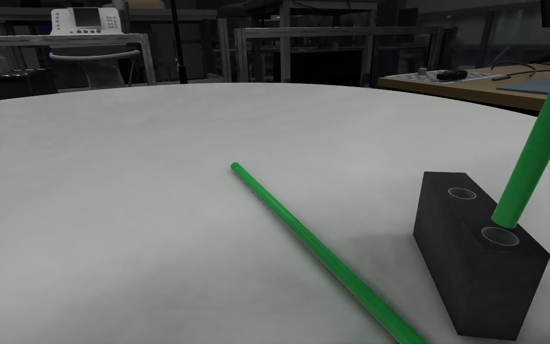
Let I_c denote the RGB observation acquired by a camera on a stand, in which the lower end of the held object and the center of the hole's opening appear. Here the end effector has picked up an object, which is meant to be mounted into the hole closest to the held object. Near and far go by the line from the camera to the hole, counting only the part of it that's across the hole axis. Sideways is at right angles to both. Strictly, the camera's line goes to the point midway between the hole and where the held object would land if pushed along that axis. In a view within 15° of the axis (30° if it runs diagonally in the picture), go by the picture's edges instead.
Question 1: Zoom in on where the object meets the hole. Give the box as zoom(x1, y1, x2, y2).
zoom(430, 150, 550, 270)
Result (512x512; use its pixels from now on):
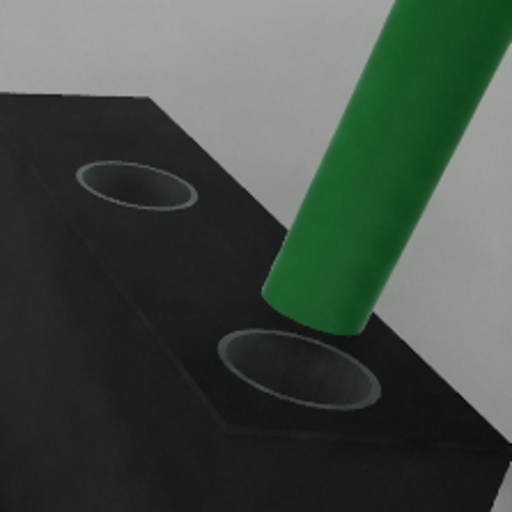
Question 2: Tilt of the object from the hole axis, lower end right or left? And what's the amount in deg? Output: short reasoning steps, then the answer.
Lower end at (311, 309)
20 mm back along its center line: (413, 102)
If it were straight, that would be at (377, 99)
The difference has a component of 35.2 px right
At about 15.69 px/mm, that's 35.2 / 15.69 = 2.2 mm
Its top leans asin(2.2 / 20) = 6° that way, so its lower end points left
Final answer: Left, 6 deg
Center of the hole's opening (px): (297, 367)
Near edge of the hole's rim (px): (288, 397)
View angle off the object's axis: 68 deg
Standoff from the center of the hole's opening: 6.0 mm
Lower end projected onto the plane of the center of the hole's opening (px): (293, 366)
